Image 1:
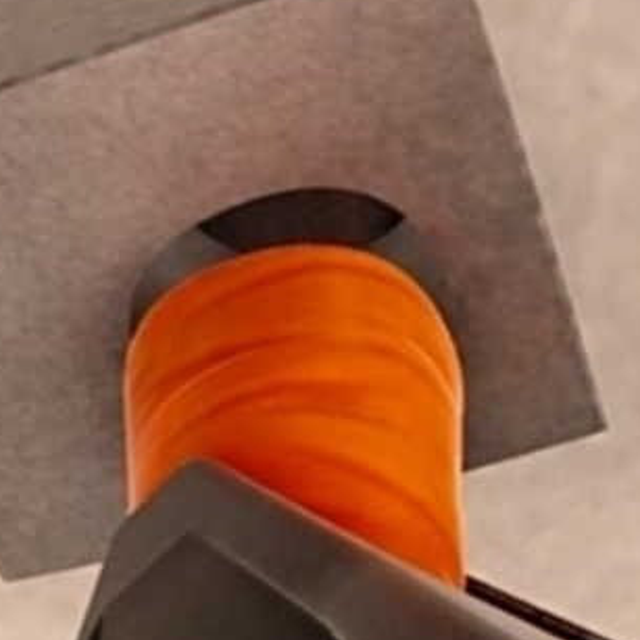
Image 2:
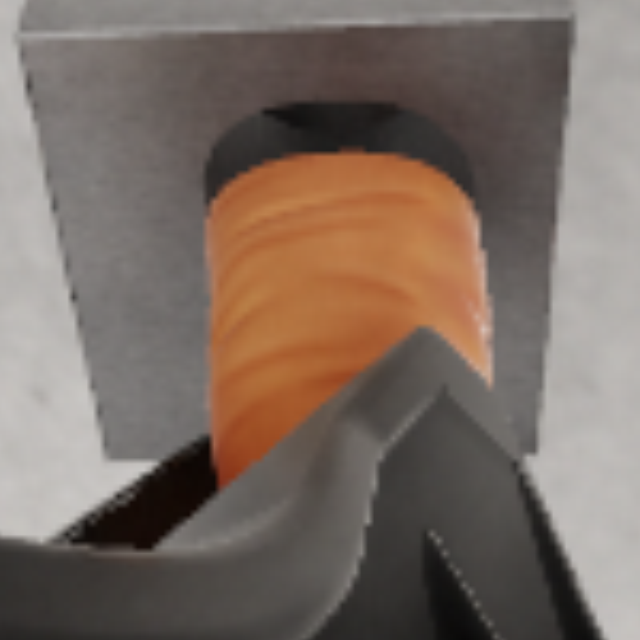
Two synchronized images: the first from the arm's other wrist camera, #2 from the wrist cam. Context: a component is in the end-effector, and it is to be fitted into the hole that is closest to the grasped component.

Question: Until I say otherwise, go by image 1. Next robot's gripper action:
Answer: It's lined up and straight, so push it straight in.
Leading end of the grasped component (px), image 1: [293, 367]
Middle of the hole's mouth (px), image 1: [293, 327]
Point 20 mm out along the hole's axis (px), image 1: [293, 473]
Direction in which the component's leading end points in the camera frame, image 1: [-0.07, -0.50, 0.86]
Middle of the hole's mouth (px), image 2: [334, 206]
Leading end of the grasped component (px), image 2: [338, 242]
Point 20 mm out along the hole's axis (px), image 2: [339, 338]
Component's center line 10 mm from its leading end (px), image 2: [343, 310]
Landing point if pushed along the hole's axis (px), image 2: [336, 207]
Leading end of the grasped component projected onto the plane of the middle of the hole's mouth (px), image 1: [293, 329]
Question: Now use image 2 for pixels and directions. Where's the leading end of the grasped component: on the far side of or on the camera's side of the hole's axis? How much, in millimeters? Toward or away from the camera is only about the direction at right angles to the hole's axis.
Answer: 0.1 mm to the far side
